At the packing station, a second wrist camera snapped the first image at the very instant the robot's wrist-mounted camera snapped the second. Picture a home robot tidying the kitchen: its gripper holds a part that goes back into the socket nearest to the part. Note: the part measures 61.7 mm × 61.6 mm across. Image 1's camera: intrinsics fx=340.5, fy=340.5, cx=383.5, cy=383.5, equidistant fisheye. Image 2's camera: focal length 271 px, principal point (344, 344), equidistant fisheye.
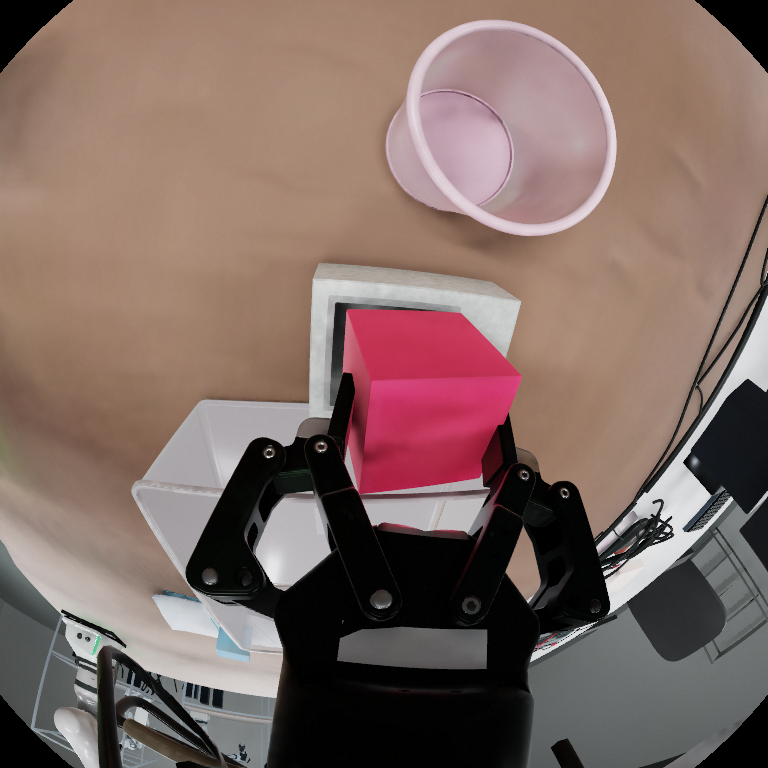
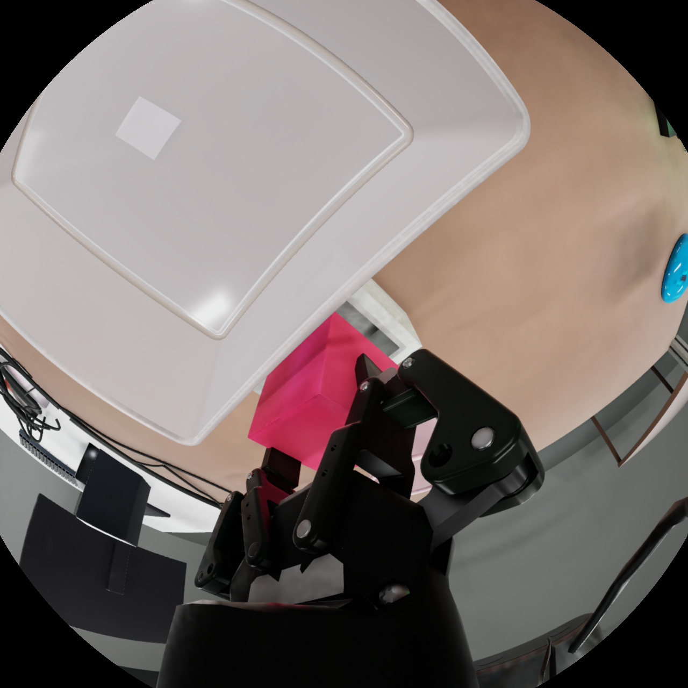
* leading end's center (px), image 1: (398, 361)
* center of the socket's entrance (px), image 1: (388, 360)
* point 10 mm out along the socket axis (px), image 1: (391, 369)
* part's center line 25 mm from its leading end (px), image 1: (412, 388)
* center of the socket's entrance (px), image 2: (334, 350)
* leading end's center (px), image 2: (334, 363)
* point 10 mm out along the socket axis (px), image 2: (335, 360)
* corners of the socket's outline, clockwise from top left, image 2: (268, 353), (334, 290), (400, 347), (335, 395)
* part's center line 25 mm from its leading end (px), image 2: (331, 392)
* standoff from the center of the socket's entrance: 6.8 mm
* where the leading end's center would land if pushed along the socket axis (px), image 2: (333, 356)
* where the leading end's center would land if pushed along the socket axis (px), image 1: (397, 356)
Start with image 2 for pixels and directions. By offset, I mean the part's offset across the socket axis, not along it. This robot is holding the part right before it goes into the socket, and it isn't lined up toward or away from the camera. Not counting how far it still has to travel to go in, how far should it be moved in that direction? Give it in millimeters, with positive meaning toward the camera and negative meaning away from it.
+5.2 mm
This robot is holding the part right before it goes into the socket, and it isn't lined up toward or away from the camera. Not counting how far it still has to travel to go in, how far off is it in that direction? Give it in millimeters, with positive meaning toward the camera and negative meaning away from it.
-5.2 mm
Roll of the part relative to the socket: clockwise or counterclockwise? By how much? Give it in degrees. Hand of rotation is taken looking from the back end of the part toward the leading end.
0.9° counterclockwise
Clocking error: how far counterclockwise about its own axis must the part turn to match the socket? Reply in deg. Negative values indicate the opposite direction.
-0.9
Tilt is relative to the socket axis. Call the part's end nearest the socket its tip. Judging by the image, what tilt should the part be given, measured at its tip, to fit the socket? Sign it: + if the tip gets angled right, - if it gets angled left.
-8.1°
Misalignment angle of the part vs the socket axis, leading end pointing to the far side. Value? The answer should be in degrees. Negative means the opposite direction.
-1.7
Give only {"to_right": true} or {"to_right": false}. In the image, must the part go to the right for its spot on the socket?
{"to_right": true}
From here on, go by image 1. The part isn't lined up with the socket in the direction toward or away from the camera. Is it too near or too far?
Too near
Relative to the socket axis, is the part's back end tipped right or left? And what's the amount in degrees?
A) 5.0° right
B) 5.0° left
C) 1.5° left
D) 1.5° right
A
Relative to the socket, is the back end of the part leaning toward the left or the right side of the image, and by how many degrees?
Toward the right side, 5.0 degrees
